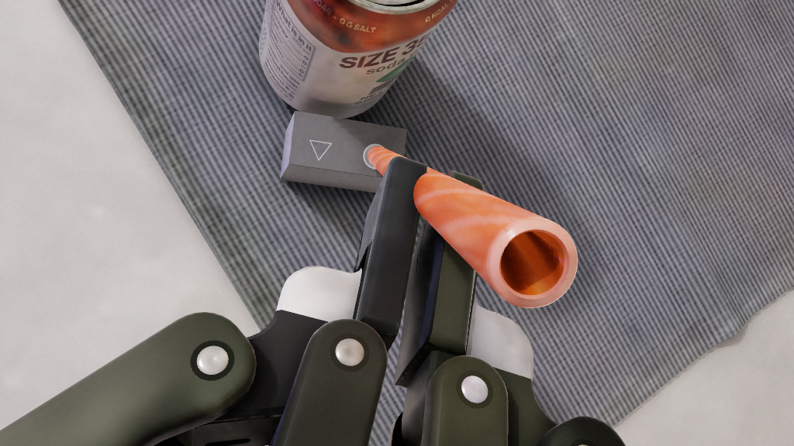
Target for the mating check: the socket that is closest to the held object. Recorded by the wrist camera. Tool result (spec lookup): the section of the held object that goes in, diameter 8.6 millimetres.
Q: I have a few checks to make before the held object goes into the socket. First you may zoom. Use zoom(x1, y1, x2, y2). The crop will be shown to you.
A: zoom(330, 110, 430, 210)
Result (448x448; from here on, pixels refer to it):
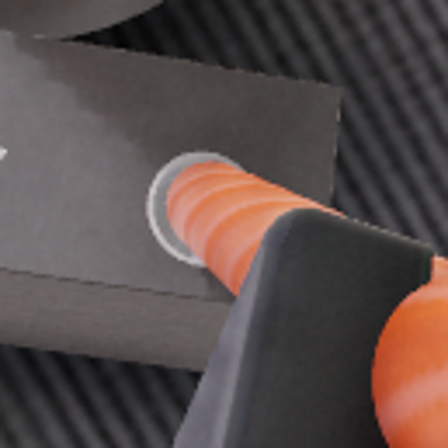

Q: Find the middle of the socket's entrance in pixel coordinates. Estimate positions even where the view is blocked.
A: (204, 208)

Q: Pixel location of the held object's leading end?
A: (210, 206)

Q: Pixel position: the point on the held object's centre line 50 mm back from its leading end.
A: (250, 233)

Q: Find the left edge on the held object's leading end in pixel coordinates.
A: (165, 203)

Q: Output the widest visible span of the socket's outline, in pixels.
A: 105 px

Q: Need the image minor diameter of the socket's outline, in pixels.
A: 99 px

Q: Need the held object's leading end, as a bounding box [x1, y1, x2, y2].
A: [165, 161, 255, 250]

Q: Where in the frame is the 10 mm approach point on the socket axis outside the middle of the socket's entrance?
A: (229, 188)

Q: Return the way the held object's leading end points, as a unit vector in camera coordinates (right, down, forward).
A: [-0.09, -0.14, 0.99]

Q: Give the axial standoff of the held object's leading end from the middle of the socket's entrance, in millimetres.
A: 2.0 mm

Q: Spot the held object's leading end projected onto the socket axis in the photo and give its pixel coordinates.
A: (209, 204)

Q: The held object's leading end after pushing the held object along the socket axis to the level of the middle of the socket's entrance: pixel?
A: (205, 210)

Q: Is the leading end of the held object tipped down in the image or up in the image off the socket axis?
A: up

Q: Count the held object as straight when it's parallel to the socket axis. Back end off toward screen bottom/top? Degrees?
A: Toward screen bottom, 14°
